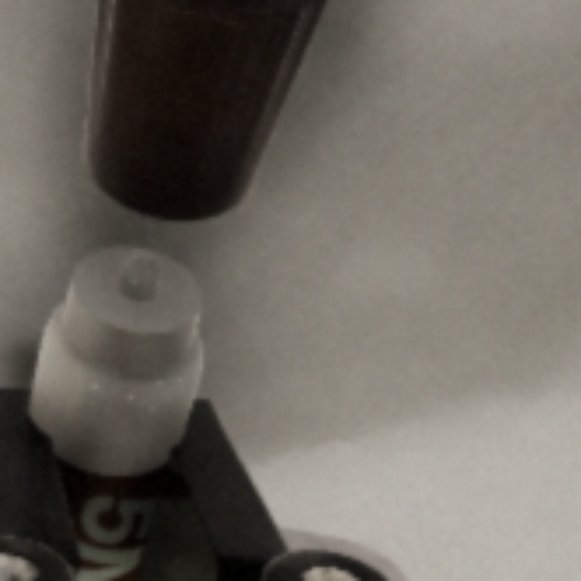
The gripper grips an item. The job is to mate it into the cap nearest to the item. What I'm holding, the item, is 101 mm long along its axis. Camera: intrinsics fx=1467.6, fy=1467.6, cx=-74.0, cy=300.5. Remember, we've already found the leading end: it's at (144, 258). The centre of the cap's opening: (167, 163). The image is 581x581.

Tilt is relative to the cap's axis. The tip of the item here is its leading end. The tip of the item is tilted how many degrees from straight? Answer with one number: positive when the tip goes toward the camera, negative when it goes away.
-7°
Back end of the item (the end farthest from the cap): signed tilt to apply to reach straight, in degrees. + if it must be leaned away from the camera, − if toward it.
7°
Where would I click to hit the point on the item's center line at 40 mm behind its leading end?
(80, 523)
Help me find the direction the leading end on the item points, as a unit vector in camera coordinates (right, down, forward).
[0.09, -0.75, -0.65]
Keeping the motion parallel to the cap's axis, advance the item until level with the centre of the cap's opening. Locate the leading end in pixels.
(167, 163)
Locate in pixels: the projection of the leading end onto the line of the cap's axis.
(144, 259)
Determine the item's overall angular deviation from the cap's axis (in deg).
7°
